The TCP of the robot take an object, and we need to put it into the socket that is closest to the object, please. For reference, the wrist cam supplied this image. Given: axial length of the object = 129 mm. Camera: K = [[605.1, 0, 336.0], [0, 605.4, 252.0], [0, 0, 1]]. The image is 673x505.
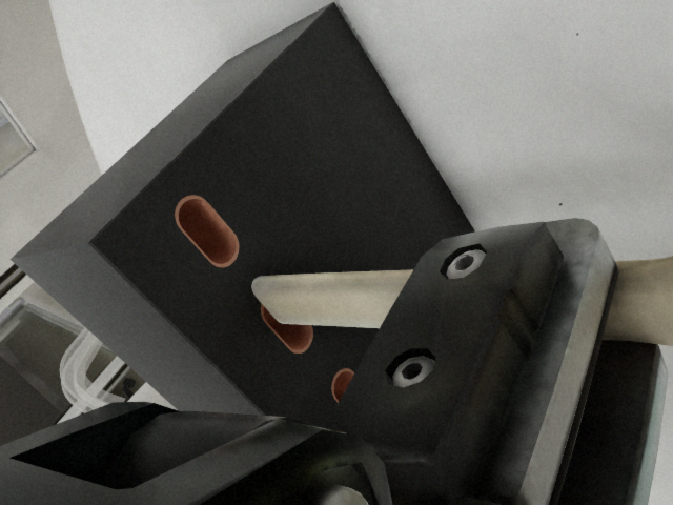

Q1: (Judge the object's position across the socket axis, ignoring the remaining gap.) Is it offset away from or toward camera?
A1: Toward
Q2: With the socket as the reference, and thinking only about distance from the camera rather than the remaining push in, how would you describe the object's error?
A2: Closer to the camera than the target
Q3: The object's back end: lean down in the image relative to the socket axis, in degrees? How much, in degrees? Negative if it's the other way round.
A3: 1
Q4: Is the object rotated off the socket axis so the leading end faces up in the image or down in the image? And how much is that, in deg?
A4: up, 1°
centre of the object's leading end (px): [270, 300]
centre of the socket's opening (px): [288, 321]
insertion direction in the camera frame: [-0.68, 0.07, 0.73]
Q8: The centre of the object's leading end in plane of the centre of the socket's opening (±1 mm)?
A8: yes
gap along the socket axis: 0.2 mm
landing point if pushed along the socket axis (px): [269, 300]
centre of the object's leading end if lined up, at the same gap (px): [288, 321]
